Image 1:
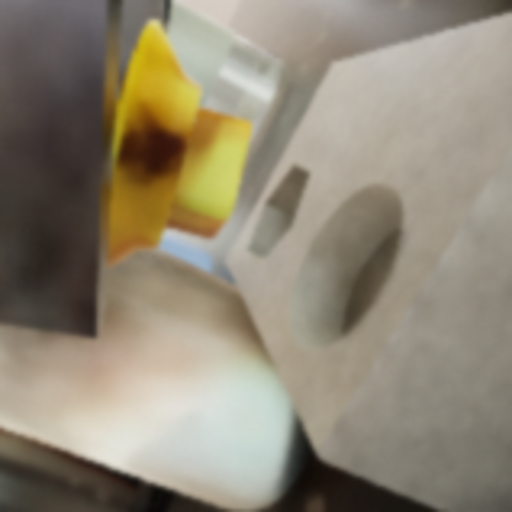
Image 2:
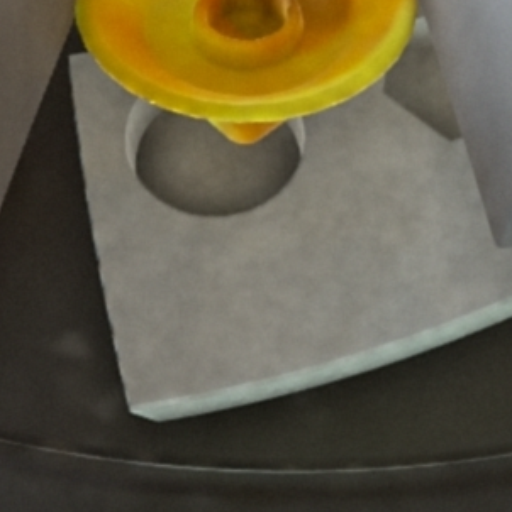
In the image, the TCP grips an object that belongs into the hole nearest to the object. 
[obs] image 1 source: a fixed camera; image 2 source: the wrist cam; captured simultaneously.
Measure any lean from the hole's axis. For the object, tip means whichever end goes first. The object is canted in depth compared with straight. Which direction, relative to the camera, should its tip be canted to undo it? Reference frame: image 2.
Away from the camera

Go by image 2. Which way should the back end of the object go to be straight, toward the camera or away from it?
Toward the camera, by 11.4°.

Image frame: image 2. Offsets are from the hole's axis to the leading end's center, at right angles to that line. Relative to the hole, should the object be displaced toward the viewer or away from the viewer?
Away from the viewer

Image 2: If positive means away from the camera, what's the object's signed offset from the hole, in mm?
-2 mm

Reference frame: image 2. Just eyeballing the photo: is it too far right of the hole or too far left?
It's too far right.
